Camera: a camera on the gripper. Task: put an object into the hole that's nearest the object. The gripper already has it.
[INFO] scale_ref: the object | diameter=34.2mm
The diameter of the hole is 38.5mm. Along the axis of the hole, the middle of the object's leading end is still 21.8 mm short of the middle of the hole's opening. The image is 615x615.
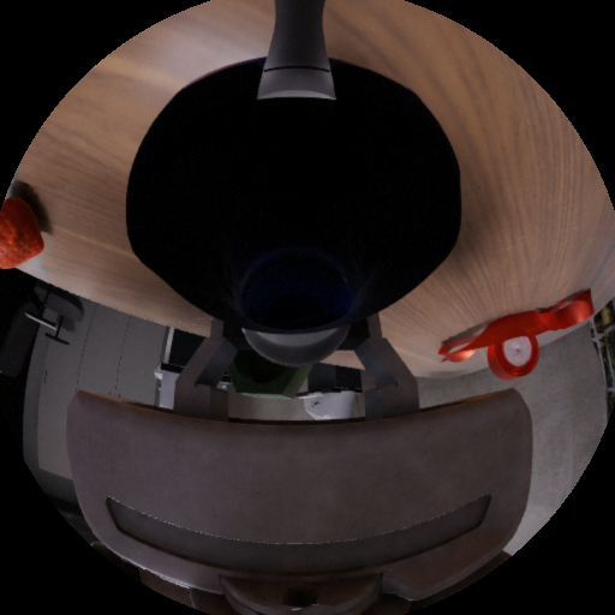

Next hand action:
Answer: Tilt the object's back end 10 deg left and 13 deg up in the image, pivoting on its leading end. Shift the object 27 mm left and 5 mm down in the image. Then guide it straight in.
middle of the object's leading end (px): (295, 333)
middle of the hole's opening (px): (260, 353)
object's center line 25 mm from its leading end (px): (295, 325)
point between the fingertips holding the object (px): (296, 300)
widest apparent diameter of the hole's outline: 59 px
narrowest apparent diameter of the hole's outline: 54 px
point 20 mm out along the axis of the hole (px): (249, 344)
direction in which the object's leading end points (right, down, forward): [-0.05, 0.24, 0.97]
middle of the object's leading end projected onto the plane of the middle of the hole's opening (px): (301, 345)
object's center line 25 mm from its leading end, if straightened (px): (286, 312)
